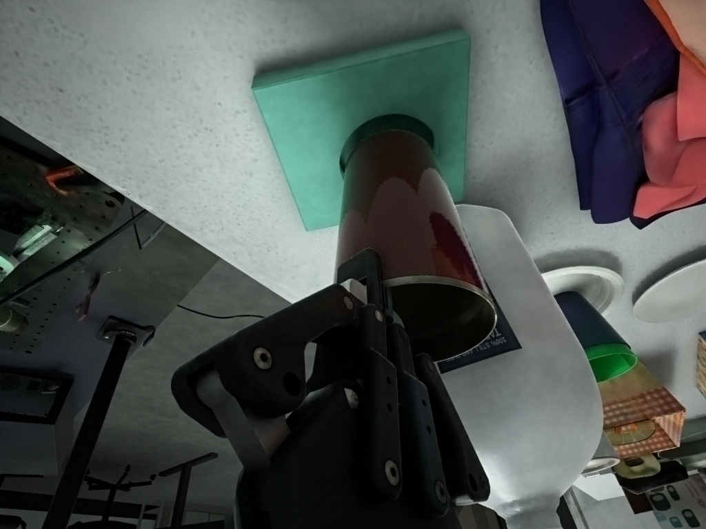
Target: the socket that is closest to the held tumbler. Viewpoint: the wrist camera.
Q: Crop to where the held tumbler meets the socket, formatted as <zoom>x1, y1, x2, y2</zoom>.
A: <zoom>200, 60, 520, 380</zoom>
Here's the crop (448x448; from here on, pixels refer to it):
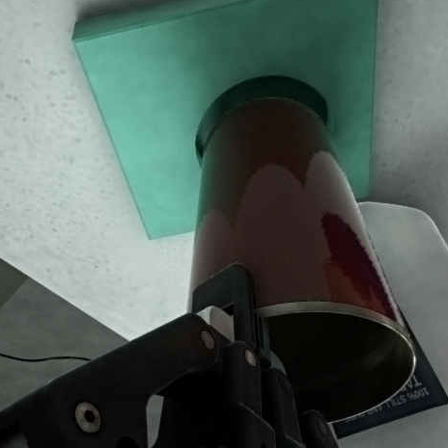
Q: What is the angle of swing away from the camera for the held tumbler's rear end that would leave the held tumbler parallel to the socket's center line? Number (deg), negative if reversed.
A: -1.5
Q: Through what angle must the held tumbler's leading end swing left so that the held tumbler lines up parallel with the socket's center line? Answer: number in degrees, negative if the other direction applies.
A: 4.8
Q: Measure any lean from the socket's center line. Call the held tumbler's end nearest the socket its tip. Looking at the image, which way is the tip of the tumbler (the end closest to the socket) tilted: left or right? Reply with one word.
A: right
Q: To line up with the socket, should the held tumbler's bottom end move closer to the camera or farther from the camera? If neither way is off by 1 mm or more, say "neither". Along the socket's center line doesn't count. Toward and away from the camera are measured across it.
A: Closer
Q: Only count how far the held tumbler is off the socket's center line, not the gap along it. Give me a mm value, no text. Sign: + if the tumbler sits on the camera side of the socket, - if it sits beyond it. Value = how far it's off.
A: -3.3
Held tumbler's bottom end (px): (266,152)
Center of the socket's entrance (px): (264,142)
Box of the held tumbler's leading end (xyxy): [203, 95, 328, 200]
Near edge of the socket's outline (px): (247,79)
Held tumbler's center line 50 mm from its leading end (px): (274,215)
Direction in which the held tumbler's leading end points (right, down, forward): [-0.02, -0.77, 0.63]
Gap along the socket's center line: 4.7 mm
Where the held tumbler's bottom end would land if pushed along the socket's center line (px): (264,148)
